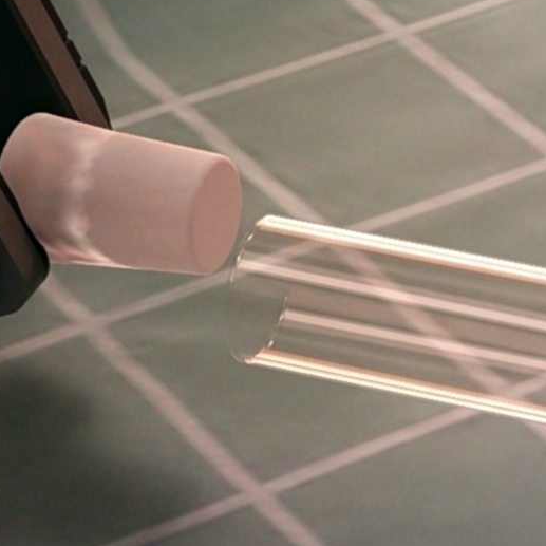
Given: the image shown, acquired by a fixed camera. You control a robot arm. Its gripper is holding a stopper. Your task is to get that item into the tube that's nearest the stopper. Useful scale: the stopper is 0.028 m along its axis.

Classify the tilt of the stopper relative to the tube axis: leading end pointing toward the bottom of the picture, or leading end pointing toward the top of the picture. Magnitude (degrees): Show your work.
Leading end at [217, 215]
20 mm back along its center line: [80, 194]
If it were straight, that would be at [81, 189]
The difference has a component of 5.5 px toward the bottom of the picture
At about 7.57 px/mm, that's 5.5 / 7.57 = 0.7 mm
Its rear end leans asin(0.7 / 20) = 2° that way, so its leading end points toward the top of the picture
Answer: Up, 2°
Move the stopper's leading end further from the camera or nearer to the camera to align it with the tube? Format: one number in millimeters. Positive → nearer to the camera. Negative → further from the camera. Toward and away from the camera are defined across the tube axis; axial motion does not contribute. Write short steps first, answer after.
Leading end at [217, 215], tube at [256, 287]
Gap along the axis ≈ 7.0 mm
Pushed straight in, it lands at [265, 225]
Its miss has a component of 3.1 px nearer to the camera
Scale that way ≈ 3.03 px/mm
Offset = 3.1 / 3.03 = 1.0 mm
Answer: -1.0
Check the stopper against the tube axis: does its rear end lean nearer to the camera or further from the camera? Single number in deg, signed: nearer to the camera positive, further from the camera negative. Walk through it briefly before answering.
Leading end at [217, 215]
20 mm back along its center line: [80, 194]
If it were straight, that would be at [81, 189]
The difference has a component of 0.8 px further from the camera
At about 3.3 px/mm, that's 0.8 / 3.3 = 0.2 mm
Its rear end leans asin(0.2 / 20) = 1° that way, so its leading end points nearer to the camera
Answer: -1
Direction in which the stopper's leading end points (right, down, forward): [0.93, 0.14, -0.33]
